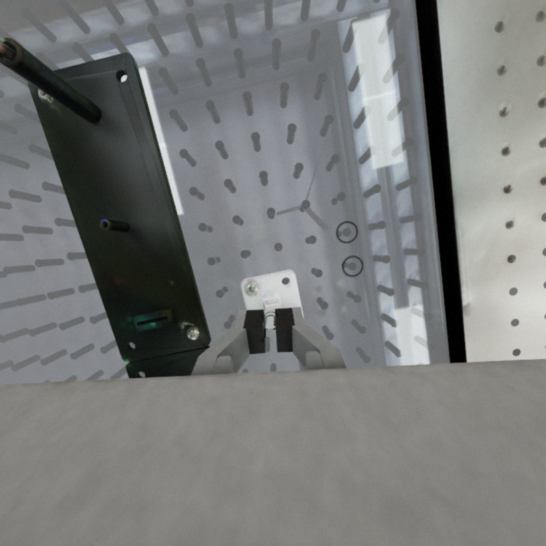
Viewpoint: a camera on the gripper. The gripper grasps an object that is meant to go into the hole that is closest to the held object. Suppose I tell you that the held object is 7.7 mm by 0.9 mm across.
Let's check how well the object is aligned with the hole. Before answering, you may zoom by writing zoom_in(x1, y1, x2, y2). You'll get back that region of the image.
zoom_in(240, 260, 340, 360)
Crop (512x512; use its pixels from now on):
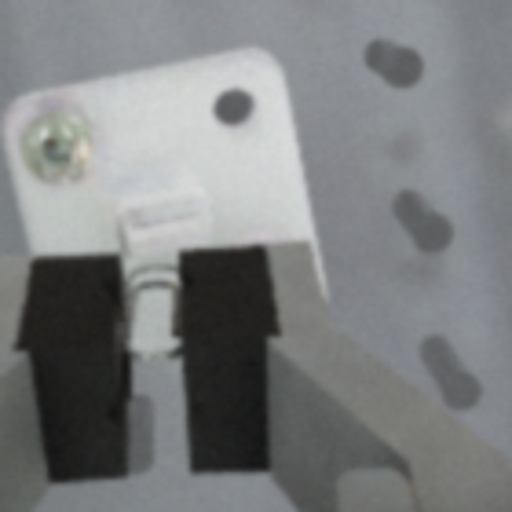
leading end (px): x=158, y=266
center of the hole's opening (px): x=163, y=227
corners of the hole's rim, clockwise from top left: x=126, y=226, x=197, y=212, x=201, y=228, x=130, y=242
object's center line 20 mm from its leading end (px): x=153, y=313
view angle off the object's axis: 15 degrees
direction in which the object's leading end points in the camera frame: [0.02, -0.06, 1.00]
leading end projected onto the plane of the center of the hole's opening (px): x=158, y=259
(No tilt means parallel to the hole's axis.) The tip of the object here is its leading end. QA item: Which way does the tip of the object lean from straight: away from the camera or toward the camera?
The tip leans 5° away from the camera.
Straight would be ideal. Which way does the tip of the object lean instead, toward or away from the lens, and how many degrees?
Away from the lens, 5°
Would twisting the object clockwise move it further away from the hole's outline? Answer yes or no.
Yes
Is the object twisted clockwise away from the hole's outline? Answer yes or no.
Yes
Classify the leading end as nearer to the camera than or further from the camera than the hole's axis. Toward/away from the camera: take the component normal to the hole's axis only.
further
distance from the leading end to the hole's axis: 4 mm
